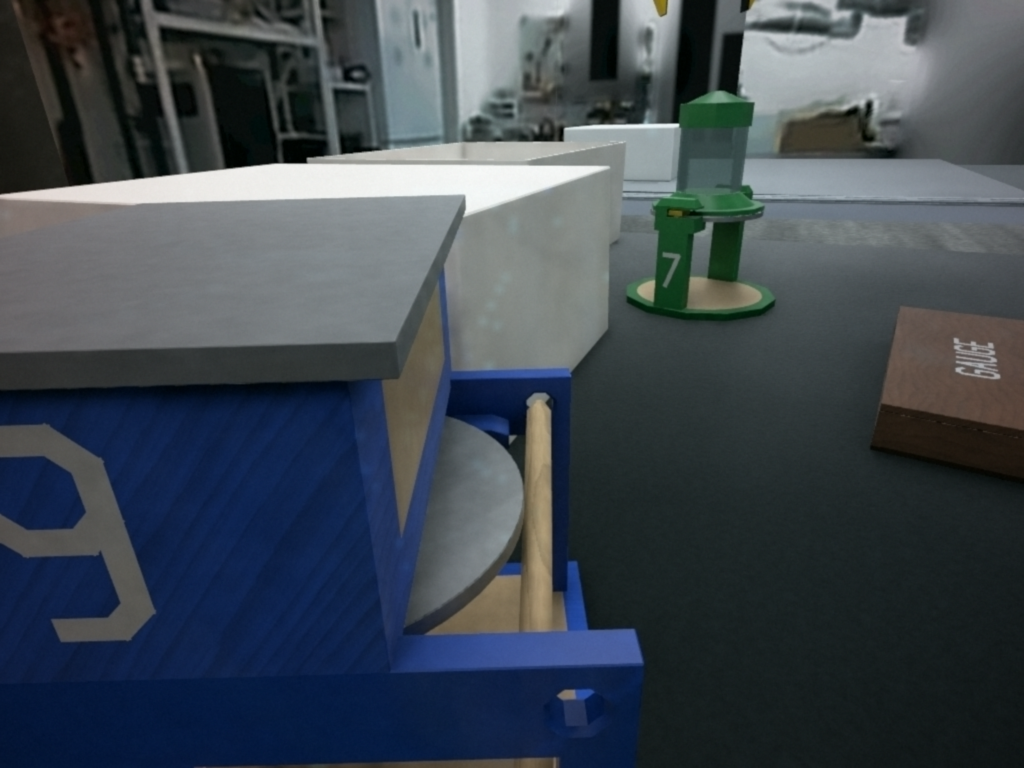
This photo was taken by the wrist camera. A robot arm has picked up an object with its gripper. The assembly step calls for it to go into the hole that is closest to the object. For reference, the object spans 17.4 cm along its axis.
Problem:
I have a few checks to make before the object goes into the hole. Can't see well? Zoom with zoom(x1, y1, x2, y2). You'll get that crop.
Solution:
zoom(480, 340, 600, 460)
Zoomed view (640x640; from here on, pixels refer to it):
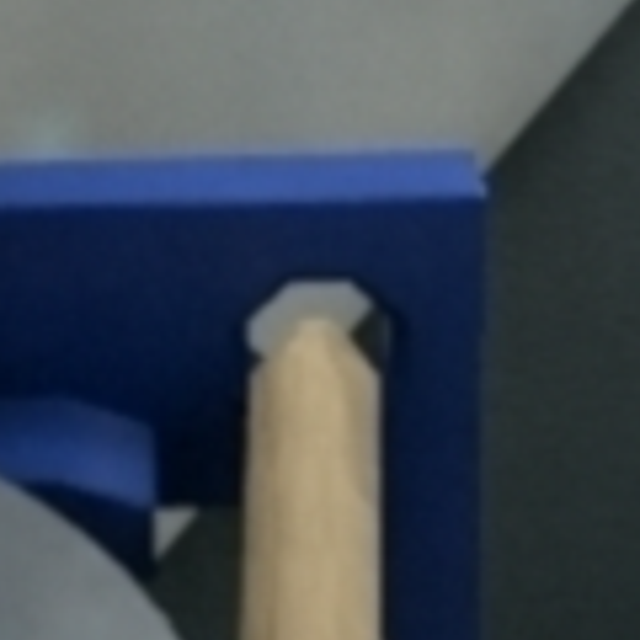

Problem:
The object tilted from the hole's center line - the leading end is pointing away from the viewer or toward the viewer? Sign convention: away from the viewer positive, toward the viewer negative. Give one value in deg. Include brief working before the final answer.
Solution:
Leading end at (315, 335)
20 mm back along its center line: (312, 551)
If it were straight, that would be at (333, 484)
The difference has a component of 69.2 px away from the viewer
At about 14.46 px/mm, that's 69.2 / 14.46 = 4.8 mm
Its tail end leans asin(4.8 / 20) = 14° that way, so its leading end points toward the viewer
Final answer: -14

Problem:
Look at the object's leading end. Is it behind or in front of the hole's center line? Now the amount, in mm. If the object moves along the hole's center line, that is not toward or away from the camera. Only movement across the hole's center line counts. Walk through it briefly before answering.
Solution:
Leading end at (315, 335), hole at (321, 355)
Gap along the axis ≈ 2.6 mm
Pushed straight in, it lands at (313, 317)
Its miss has a component of 37.9 px toward the viewer
Scale that way ≈ 13.48 px/mm
Offset = 37.9 / 13.48 = 2.8 mm
Final answer: 2.8 mm in front

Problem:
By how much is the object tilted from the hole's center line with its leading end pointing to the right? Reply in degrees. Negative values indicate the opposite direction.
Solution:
5
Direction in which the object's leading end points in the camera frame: [0.04, -0.63, 0.78]
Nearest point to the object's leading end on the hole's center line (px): (323, 372)
